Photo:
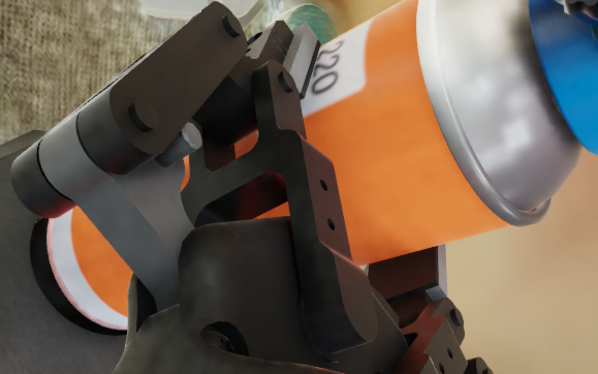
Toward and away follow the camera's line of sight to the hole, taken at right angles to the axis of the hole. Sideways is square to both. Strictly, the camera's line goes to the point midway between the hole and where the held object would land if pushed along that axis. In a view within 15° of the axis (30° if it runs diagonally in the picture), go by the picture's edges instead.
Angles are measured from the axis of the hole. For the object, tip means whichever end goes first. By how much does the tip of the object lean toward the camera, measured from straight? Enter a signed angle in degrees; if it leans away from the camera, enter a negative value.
5°
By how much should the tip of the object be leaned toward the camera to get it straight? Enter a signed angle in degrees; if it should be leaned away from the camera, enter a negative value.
-5°
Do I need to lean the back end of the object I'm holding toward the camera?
Yes.
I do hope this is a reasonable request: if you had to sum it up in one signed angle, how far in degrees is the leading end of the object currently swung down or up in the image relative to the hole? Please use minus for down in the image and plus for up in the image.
+13°
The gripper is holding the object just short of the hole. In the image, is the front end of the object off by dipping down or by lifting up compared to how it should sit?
up
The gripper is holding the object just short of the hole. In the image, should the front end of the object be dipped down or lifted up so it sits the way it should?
down
